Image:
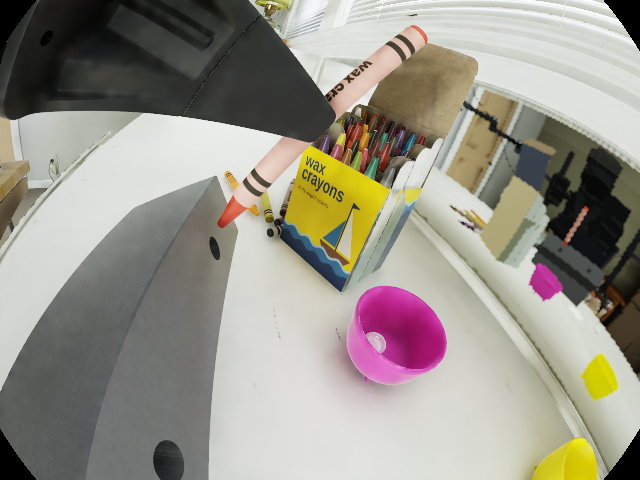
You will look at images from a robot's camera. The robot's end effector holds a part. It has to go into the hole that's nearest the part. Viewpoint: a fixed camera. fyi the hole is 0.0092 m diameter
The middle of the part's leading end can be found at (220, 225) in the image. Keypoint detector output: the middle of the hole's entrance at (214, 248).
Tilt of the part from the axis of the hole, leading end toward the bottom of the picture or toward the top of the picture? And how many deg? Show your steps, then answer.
Leading end at (220, 225)
50 mm back along its center line: (322, 115)
If it were straight, that would be at (358, 187)
The difference has a component of 70.2 px toward the top of the picture
At about 3.05 px/mm, that's 70.2 / 3.05 = 23.0 mm
Its rear end leans asin(23.0 / 50) = 27° that way, so its leading end points toward the bottom of the picture
Final answer: 27° down

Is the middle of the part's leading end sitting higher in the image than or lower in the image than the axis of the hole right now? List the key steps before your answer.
Leading end at (220, 225), hole at (214, 248)
Gap along the axis ≈ 6.2 mm
Pushed straight in, it lands at (205, 230)
Its miss has a component of 19.9 px toward the top of the picture
Scale that way ≈ 2.74 px/mm
Offset = 19.9 / 2.74 = 7.3 mm
Final answer: Higher

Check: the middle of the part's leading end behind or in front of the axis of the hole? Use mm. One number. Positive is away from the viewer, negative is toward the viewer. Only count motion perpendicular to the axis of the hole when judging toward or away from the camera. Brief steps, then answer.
Leading end at (220, 225), hole at (214, 248)
Gap along the axis ≈ 6.2 mm
Pushed straight in, it lands at (205, 230)
Its miss has a component of 4.4 px toward the viewer
Scale that way ≈ 0.99 px/mm
Offset = 4.4 / 0.99 = 4.4 mm
Final answer: -4.4

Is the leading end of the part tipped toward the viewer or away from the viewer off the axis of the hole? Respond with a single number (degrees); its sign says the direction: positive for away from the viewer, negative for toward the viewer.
+19
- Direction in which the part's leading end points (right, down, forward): [-0.71, 0.63, 0.31]
